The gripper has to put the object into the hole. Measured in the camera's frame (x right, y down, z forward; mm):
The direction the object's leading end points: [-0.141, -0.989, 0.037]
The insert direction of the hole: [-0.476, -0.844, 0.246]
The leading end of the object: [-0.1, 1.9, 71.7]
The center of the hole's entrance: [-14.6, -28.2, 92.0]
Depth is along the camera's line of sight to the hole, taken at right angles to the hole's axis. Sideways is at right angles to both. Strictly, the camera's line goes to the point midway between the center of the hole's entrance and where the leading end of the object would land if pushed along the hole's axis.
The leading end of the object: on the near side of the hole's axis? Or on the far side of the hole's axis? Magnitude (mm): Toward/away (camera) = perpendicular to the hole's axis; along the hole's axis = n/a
Near side, 11.5 mm

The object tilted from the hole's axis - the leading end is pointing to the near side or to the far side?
Near side

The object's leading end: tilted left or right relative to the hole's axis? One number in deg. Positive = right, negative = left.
+21

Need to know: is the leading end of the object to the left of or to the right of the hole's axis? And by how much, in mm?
Left, 2.2 mm
